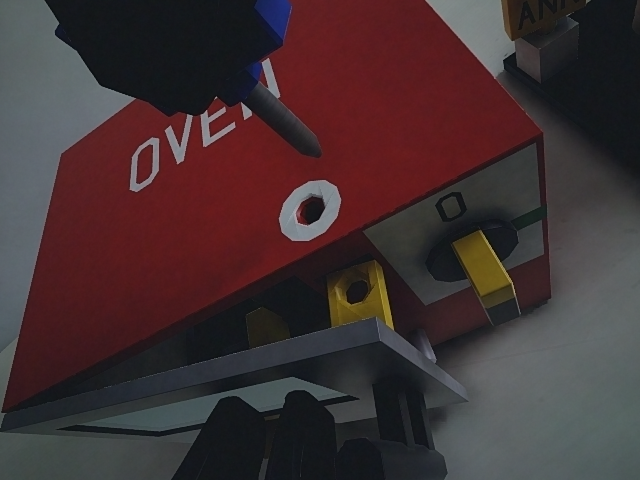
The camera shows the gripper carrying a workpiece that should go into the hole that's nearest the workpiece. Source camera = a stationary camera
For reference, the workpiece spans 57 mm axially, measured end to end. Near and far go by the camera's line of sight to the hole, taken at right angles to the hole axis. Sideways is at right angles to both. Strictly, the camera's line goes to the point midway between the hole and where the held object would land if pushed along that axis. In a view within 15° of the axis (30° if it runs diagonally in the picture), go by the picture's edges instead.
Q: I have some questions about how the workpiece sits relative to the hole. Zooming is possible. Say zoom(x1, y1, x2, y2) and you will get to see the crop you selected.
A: zoom(230, 40, 440, 250)
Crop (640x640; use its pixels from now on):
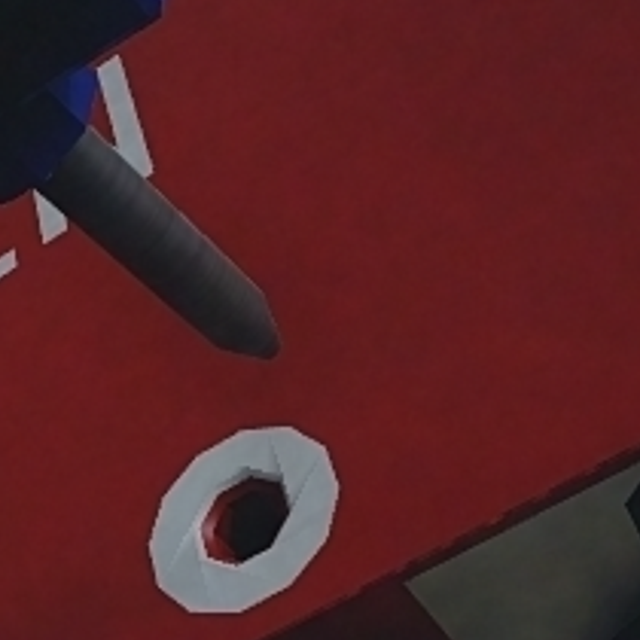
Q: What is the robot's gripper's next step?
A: Tilt the workpiece's rear end 7° to the right and 6° toward the viewer, pivoting on its bottom. Shift the workpiece 12.0 mm to the left. Then push it straight in.
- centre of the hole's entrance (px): [240, 517]
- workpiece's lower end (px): [273, 351]
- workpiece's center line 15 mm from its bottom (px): [155, 243]
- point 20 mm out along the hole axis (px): [121, 397]
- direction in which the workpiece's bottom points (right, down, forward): [0.60, 0.41, 0.68]
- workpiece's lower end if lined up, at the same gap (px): [167, 443]
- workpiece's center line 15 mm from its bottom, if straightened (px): [181, 233]
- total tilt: 9°
